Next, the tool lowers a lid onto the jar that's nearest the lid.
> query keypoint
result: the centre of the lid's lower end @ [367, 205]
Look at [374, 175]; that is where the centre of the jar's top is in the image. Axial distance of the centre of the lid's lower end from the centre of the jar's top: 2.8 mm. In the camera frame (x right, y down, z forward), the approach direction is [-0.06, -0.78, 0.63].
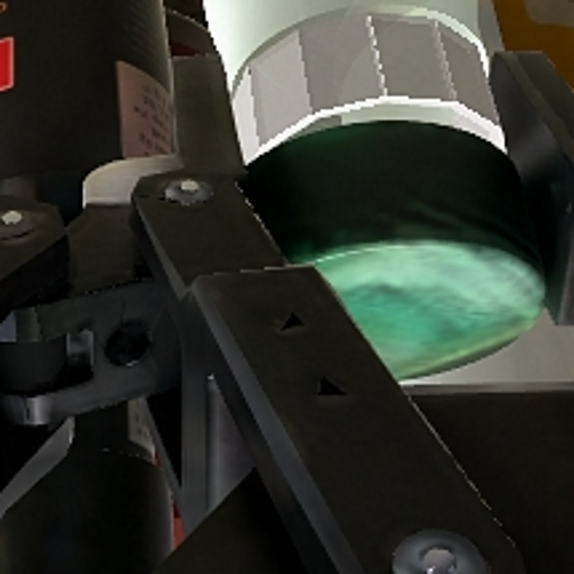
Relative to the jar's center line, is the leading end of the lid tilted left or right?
right

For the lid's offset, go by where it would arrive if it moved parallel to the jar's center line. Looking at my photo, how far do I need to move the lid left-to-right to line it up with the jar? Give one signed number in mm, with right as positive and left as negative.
+1.8 mm

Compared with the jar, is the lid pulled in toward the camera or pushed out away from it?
Pushed out

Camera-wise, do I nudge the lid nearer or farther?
nearer
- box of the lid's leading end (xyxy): [216, 116, 520, 279]
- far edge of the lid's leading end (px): [381, 276]
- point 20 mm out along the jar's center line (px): [401, 309]
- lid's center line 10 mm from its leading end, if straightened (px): [379, 270]
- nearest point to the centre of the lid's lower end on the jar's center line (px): [378, 193]
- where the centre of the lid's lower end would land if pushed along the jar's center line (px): [363, 188]
